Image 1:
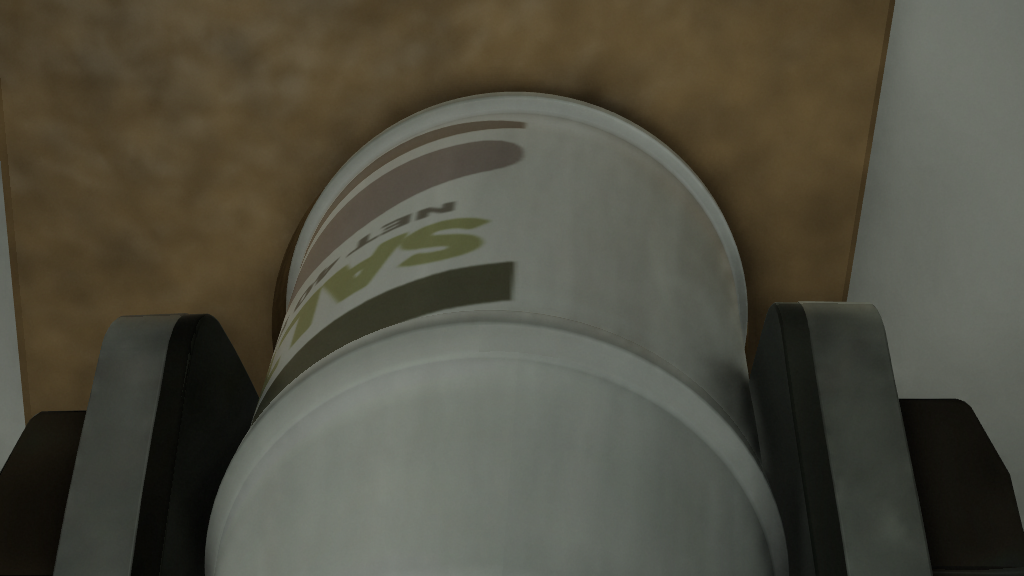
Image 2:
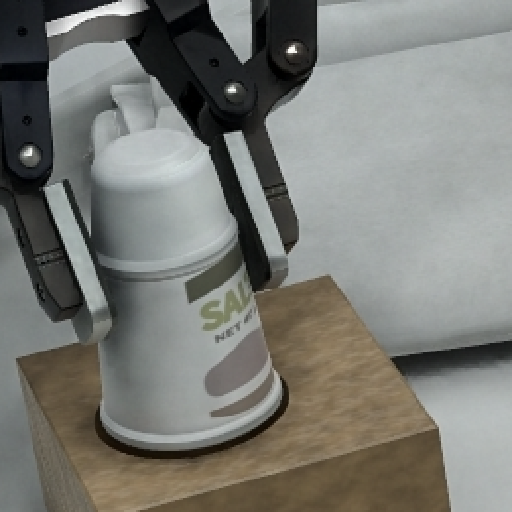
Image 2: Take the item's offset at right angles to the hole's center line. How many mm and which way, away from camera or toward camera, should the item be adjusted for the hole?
4.4 mm away from the camera.

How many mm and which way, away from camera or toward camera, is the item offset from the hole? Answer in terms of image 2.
4.4 mm toward the camera.
